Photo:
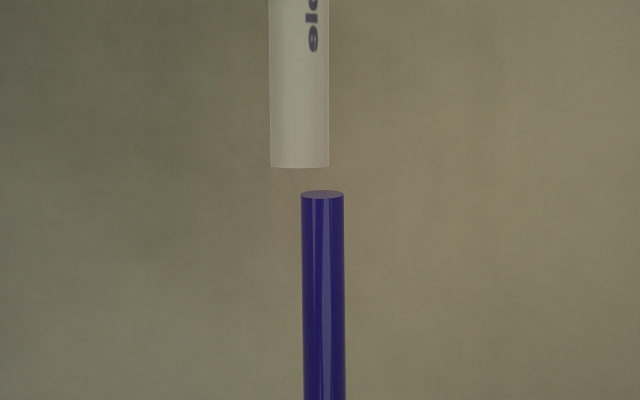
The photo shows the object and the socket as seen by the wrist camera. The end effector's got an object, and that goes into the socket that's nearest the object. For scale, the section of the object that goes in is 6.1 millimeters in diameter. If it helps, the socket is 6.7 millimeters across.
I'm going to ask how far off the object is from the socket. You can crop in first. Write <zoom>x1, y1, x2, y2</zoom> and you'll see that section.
<zoom>190, 130, 460, 400</zoom>
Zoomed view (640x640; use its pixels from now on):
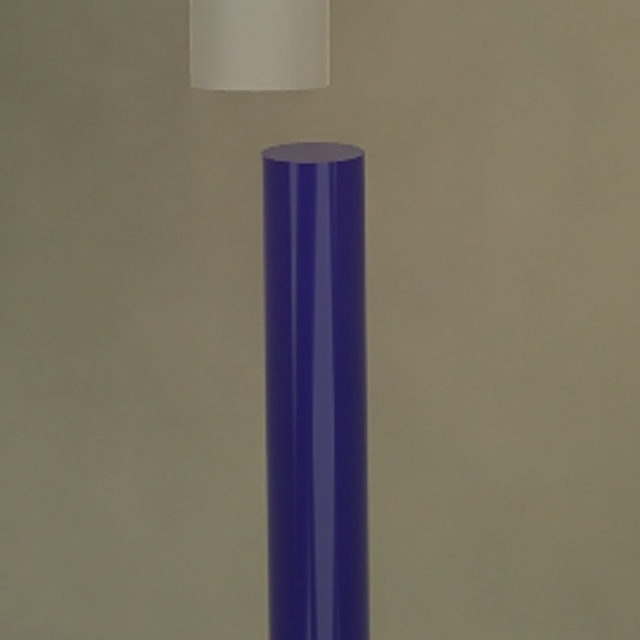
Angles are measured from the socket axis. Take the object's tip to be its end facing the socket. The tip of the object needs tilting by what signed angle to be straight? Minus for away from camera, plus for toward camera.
-4°
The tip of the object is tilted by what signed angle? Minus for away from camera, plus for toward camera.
+4°
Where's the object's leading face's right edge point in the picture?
x=365, y=151
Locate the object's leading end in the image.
x=313, y=152
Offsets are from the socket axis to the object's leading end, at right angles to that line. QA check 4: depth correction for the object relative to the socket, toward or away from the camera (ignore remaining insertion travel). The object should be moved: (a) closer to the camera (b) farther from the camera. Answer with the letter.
b
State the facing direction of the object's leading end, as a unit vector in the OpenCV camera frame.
[-0.01, -0.98, -0.21]
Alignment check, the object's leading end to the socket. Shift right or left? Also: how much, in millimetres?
Left, 3.1 mm
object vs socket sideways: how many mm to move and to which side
3.1 mm, left
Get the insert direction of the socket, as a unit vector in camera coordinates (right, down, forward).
[0.00, -0.99, -0.14]
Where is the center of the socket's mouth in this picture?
x=260, y=84
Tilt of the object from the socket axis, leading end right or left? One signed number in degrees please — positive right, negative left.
-1
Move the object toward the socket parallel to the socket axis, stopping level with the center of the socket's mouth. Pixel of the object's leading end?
x=312, y=88
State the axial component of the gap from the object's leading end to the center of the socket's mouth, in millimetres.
3.7 mm
